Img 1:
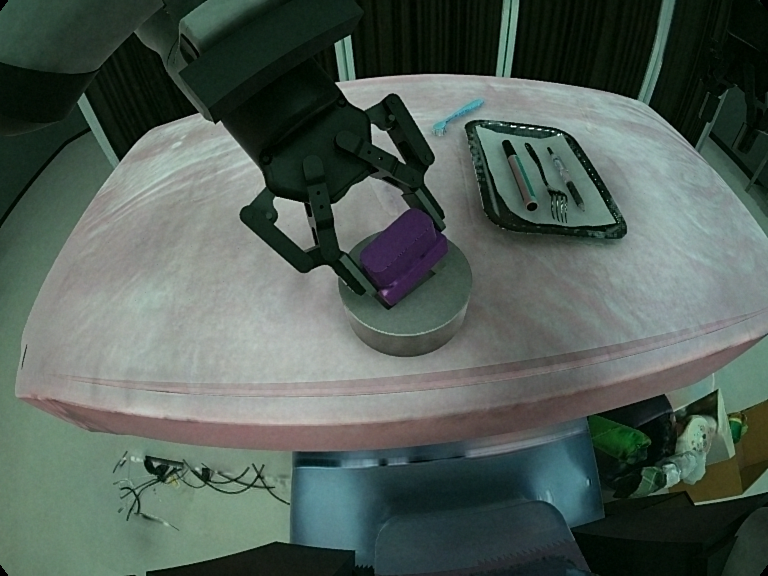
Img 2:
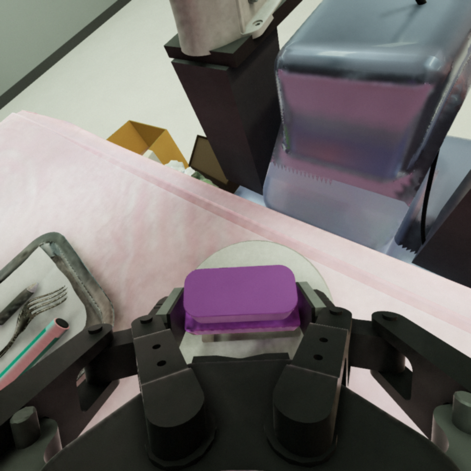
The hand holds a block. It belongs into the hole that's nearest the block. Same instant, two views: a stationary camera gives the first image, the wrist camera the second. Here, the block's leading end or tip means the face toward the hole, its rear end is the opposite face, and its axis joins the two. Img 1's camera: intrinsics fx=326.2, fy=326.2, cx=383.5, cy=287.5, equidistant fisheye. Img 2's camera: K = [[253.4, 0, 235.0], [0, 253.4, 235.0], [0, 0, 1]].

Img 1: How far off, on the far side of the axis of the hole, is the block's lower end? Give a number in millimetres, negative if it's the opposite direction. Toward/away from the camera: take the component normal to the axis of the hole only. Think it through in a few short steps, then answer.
Img 1: leading end at (407, 266), hole at (405, 274)
Img 2: leading end at (241, 306), hole at (247, 313)
Let g be the gap along the axis, d the offset away from img 1's camera, and s the offset to the right in img 1
s ≈ 2.1 mm
In img 1 it looks 6.3 mm out along the axis: 0.6 g + 0.8 d - 0.01 s = 6.3
In img 2 it looks -0.7 mm across the axis (down is positive): 1.0 d + 0.04 s = -0.7
Solving: g = 11.6 mm, d = -0.8 mm
Final answer: -0.8
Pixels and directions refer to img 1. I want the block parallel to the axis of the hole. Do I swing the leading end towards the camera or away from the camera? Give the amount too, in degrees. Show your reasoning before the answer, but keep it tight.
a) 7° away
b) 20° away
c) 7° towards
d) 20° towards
Leading end at (407, 266)
30 mm back along its center line: (398, 244)
If it were straight, that would be at (407, 239)
The difference has a component of 4.0 px towards the camera
At about 1.05 px/mm, that's 4.0 / 1.05 = 3.8 mm
Its rear end leans asin(3.8 / 30) = 7° that way, so its leading end points away from the camera
Final answer: c
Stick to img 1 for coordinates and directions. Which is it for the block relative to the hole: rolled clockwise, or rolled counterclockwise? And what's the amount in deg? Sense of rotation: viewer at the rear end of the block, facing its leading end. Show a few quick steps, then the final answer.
Across its leading end, its midline runs from (378, 294) to (435, 239)
Matched to the hole, that would run from (377, 294) to (435, 240)
So it's rolled about 0°
Final answer: 0°
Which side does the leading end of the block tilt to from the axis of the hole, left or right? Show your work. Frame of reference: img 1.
Leading end at (407, 266)
30 mm back along its center line: (398, 244)
If it were straight, that would be at (407, 239)
The difference has a component of 8.5 px left
At about 1.43 px/mm, that's 8.5 / 1.43 = 5.9 mm
Its rear end leans asin(5.9 / 30) = 11° that way, so its leading end points right
Final answer: right
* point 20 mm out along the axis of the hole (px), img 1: (404, 258)
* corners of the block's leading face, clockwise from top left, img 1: (365, 282), (421, 230), (449, 250), (391, 306)
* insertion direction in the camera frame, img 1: [0.07, 0.57, 0.82]
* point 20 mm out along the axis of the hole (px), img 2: (239, 306)
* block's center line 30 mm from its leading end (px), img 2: (240, 294)
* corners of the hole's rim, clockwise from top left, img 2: (203, 293), (293, 283), (301, 336), (201, 342)
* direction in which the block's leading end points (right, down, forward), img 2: [0.05, 0.46, 0.89]
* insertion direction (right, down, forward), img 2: [0.28, 0.47, 0.84]
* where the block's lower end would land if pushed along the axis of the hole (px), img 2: (246, 310)
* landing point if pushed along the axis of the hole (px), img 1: (407, 275)
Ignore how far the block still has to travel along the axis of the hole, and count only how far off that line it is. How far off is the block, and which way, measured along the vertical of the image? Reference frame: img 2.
1.9 mm toward the top
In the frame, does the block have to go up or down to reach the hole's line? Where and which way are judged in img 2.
It has to go down in the frame.
